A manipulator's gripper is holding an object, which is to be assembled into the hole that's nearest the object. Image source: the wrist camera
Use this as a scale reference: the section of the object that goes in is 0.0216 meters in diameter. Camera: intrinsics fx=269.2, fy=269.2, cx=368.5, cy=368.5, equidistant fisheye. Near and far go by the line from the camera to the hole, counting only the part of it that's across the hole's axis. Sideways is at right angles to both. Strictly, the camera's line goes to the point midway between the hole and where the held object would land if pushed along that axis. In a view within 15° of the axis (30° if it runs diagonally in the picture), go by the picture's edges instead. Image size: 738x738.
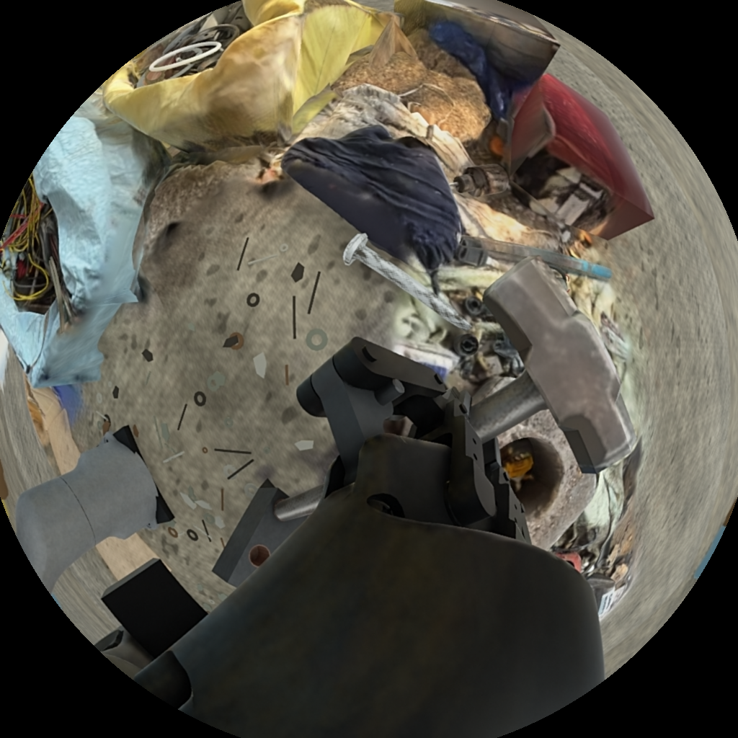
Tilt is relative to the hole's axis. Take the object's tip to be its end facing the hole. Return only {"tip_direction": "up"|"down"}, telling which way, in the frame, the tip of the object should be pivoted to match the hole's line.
{"tip_direction": "up"}

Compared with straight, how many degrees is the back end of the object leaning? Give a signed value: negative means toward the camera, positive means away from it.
-5°

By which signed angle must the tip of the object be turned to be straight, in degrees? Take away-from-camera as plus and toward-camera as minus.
-5°

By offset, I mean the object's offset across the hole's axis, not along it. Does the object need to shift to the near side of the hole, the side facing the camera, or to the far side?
far

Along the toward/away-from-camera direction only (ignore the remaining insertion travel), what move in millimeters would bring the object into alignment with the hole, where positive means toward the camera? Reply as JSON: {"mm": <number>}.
{"mm": -3.5}

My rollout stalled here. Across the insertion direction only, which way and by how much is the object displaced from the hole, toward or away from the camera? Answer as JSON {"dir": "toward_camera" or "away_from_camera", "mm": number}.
{"dir": "toward_camera", "mm": 3.5}
